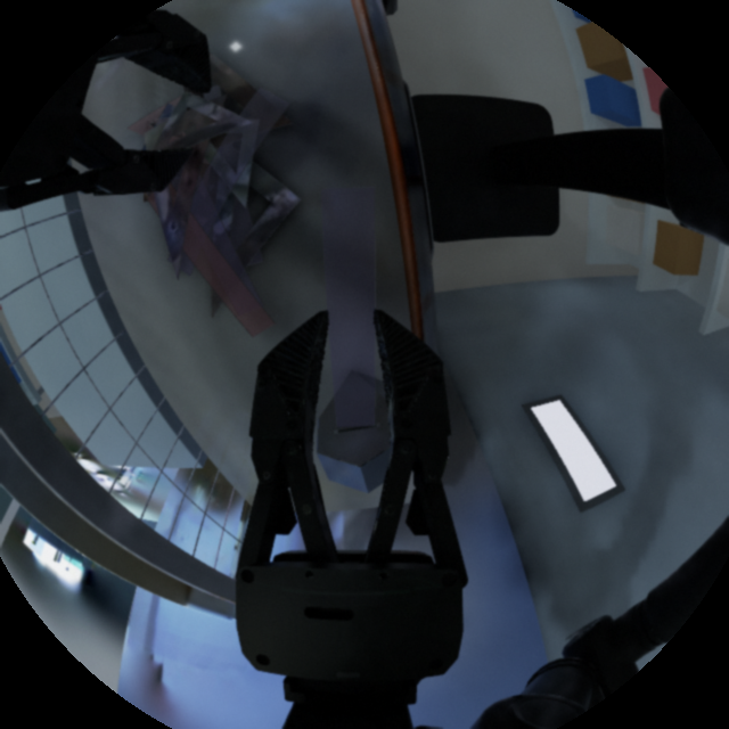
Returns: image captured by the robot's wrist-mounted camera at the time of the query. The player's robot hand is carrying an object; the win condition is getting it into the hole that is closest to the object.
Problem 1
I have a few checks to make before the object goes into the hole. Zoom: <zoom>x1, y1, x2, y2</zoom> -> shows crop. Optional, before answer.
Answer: <zoom>270, 320, 430, 480</zoom>
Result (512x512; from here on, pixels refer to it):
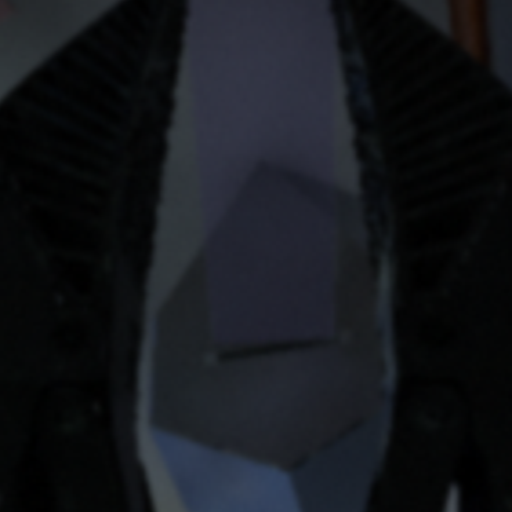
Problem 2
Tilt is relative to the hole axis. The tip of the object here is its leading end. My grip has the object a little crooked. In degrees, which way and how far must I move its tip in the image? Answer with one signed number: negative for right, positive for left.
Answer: -8.8°
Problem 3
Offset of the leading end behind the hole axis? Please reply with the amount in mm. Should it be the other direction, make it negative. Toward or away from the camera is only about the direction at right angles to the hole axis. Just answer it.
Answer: -0.4
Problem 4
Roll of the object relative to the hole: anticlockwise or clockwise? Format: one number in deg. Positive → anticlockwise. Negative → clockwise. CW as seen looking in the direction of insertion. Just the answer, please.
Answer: -0.8
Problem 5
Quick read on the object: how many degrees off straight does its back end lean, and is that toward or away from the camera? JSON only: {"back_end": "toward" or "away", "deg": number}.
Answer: {"back_end": "away", "deg": 2.5}
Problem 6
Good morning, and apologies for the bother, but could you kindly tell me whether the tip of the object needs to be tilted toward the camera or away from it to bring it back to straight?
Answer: Away
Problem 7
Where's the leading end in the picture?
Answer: [273, 342]
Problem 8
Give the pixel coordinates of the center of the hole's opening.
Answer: [277, 348]
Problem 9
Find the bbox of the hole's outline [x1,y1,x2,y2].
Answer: [216, 333, 339, 362]
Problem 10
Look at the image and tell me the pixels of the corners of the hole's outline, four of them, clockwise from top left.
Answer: [216, 352], [338, 333], [339, 342], [216, 362]
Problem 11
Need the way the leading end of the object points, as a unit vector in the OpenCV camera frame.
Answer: [0.01, 0.86, 0.50]
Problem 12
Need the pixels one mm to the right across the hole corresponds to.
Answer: 4.2
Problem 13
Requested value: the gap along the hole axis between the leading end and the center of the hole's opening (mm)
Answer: 2.6 mm
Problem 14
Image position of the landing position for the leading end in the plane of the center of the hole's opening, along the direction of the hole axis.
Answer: [275, 349]
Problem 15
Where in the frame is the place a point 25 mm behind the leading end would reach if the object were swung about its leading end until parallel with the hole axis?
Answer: [253, 263]
